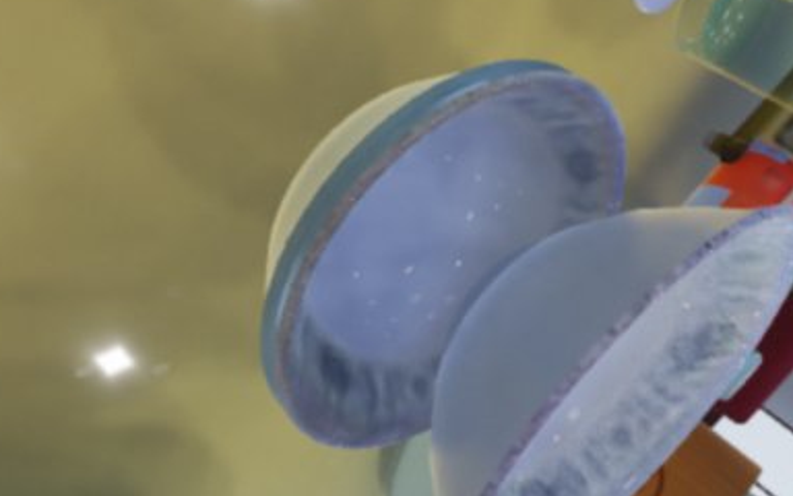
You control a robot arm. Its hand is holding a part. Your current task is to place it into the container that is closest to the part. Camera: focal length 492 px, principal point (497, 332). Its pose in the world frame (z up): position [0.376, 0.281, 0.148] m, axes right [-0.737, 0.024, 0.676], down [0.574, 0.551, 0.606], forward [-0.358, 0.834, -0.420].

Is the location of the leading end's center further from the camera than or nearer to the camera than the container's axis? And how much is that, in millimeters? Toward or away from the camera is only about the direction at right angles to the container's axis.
further, 11 mm

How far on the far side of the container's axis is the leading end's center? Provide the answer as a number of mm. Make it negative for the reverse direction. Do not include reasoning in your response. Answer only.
11

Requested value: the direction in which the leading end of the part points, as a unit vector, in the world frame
[-0.05, 0.09, -0.99]

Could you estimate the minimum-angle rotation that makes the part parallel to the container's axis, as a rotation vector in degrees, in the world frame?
[-5, -3, 0]

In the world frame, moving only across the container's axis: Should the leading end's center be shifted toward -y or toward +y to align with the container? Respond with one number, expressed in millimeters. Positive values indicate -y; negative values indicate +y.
10

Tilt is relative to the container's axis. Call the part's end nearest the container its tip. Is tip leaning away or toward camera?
away

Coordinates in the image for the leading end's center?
(514, 317)

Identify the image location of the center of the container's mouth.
(485, 294)

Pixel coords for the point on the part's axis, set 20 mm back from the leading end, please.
(563, 360)

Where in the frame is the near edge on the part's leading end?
(474, 283)

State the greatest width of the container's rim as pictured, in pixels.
433 px

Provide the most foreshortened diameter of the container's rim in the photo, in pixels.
223 px

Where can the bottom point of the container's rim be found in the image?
(355, 446)

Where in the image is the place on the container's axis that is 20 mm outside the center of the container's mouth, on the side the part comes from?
(537, 339)

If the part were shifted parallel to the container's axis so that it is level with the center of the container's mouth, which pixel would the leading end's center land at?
(500, 305)

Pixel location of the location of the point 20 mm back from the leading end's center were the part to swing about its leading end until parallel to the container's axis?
(565, 361)
